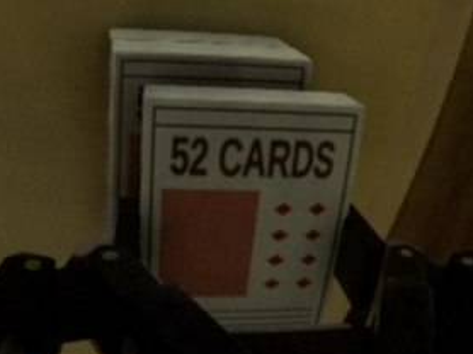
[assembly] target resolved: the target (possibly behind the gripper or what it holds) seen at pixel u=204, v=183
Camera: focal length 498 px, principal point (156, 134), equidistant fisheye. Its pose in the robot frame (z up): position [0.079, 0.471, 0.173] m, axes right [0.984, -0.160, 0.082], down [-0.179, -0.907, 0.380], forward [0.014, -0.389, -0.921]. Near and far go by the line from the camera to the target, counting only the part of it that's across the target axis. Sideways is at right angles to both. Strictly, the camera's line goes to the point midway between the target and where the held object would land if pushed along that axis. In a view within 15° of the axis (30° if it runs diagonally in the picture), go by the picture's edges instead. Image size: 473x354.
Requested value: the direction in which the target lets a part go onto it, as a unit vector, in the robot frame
[0.00, 0.00, -1.00]
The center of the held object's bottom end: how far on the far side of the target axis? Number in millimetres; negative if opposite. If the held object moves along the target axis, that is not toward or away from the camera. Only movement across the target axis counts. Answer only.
12.7
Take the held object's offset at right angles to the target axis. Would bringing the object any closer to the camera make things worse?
No
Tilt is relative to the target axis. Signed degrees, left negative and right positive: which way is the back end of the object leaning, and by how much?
-2°
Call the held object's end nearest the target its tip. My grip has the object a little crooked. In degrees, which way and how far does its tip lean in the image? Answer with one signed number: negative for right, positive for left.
-2°
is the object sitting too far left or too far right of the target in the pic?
too far right
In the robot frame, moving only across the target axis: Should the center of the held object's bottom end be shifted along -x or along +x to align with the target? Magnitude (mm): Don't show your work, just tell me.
-x, 8.4 mm
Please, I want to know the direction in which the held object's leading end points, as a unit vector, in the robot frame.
[0.06, -0.11, -0.99]
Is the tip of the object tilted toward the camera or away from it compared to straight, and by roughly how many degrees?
Away from the camera, 7°
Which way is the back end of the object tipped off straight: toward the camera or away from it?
The back end is tipped toward the camera.
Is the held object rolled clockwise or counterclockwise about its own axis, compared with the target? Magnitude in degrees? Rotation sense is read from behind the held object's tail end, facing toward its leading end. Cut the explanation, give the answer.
counterclockwise, 1°
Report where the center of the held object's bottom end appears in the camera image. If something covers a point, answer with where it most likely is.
(236, 218)
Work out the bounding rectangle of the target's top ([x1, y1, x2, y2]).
[107, 49, 314, 285]
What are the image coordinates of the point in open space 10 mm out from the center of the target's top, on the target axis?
(209, 197)
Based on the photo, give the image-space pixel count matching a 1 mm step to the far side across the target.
2.5
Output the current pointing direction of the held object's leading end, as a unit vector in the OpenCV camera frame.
[-0.01, -0.29, 0.96]
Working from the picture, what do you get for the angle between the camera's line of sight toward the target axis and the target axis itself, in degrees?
30°
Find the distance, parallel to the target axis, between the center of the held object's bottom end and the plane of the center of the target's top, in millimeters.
8.7 mm
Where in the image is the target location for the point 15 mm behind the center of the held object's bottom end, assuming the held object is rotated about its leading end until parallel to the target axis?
(246, 243)
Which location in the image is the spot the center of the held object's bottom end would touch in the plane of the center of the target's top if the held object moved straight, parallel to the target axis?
(231, 205)
